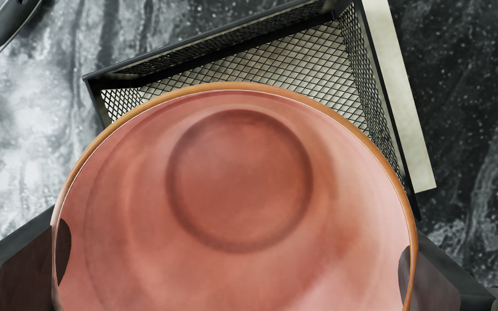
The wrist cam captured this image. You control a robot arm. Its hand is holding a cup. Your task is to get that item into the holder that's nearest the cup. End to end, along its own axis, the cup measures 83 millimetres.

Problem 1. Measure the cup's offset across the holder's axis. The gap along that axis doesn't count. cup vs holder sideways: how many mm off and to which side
5.3 mm, left
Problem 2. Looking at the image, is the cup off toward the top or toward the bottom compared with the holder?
It's off toward the bottom of the image.
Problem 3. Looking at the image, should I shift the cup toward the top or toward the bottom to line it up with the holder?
Shift it toward the top of the image.
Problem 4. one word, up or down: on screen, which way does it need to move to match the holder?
up
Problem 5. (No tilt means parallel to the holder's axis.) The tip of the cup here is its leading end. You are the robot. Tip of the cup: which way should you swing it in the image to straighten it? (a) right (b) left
a
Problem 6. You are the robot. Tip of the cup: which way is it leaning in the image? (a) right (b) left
b
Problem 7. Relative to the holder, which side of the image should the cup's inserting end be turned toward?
Right
